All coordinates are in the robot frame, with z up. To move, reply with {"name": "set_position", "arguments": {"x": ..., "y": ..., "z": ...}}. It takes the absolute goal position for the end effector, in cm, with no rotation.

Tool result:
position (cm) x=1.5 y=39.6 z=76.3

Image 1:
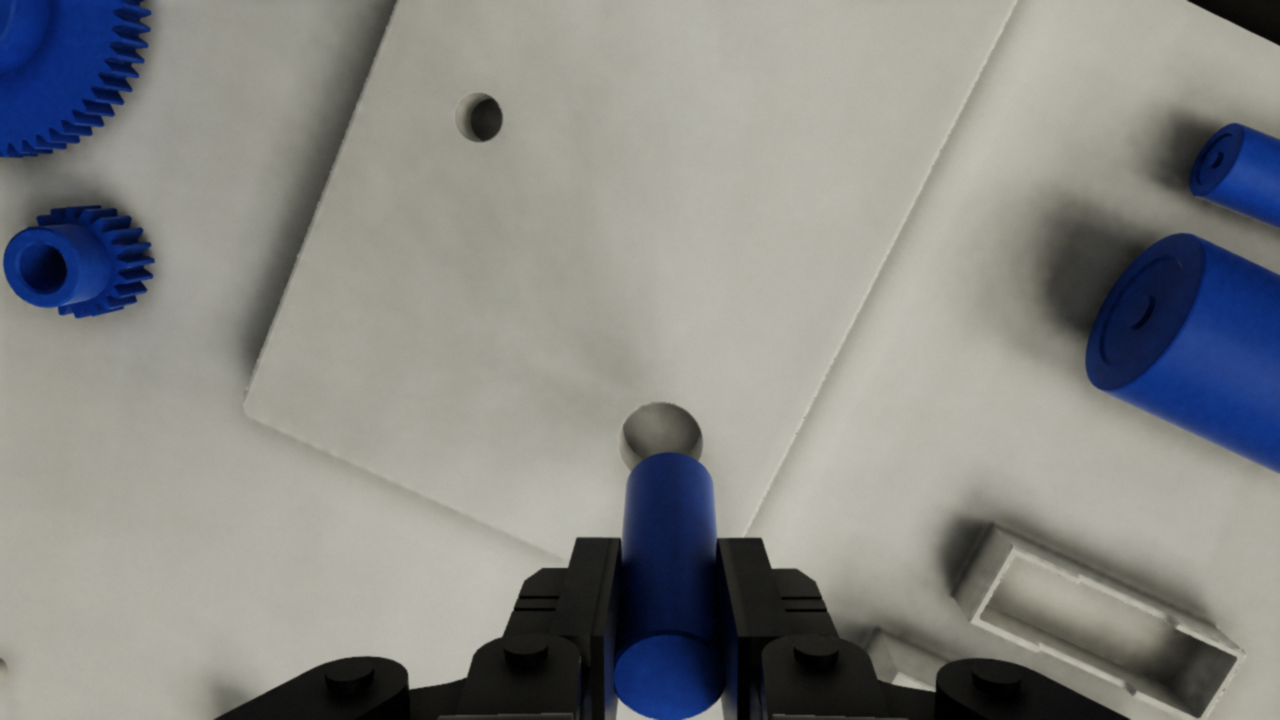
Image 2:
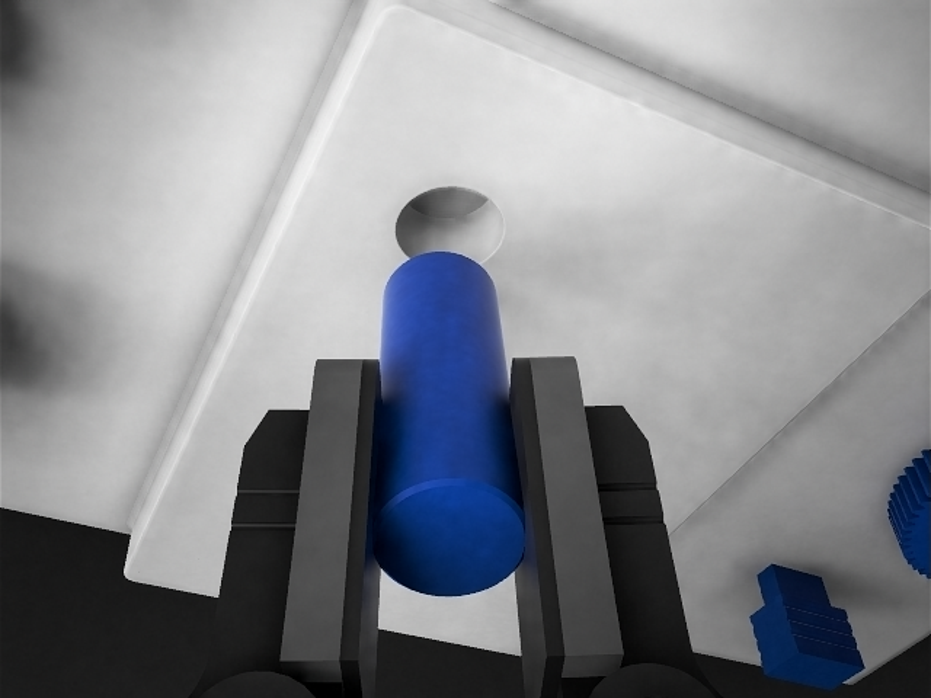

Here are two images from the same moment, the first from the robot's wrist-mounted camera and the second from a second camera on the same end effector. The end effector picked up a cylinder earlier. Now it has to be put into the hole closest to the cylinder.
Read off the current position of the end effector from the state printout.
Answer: x=1.5 y=39.6 z=76.3
